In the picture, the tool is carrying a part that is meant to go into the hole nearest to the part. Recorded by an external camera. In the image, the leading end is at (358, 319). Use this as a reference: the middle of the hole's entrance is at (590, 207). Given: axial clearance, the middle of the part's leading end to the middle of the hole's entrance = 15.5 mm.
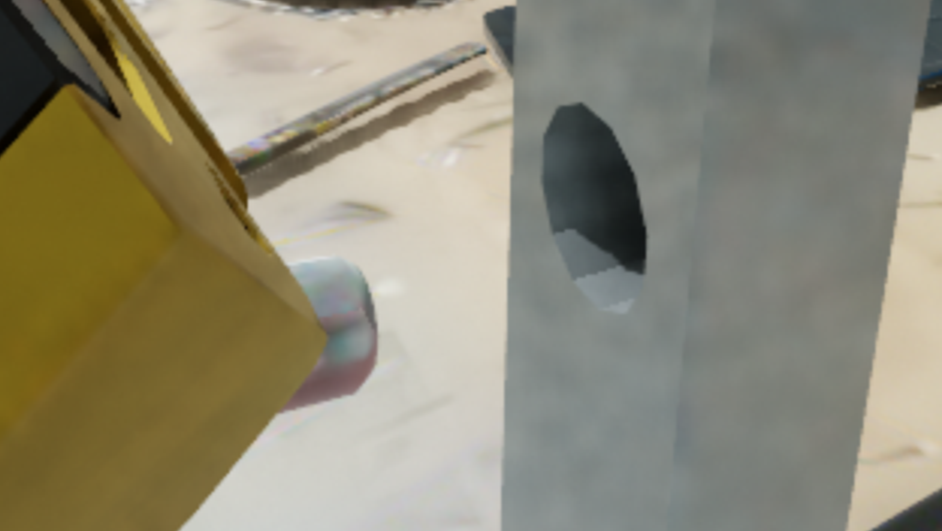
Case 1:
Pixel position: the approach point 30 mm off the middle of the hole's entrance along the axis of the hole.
(83, 347)
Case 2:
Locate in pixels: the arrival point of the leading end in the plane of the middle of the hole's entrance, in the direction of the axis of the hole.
(584, 252)
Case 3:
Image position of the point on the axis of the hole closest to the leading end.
(359, 271)
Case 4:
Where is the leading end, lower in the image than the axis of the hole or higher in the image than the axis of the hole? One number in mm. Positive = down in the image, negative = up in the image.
+3
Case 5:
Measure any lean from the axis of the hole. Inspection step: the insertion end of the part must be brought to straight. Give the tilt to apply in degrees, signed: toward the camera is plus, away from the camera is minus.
3°
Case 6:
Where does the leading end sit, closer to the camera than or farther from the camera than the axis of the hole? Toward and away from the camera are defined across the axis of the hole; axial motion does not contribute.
farther
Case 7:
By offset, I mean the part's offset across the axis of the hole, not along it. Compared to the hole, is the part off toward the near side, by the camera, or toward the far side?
Toward the far side, 3 mm.
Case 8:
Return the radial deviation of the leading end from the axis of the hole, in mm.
4
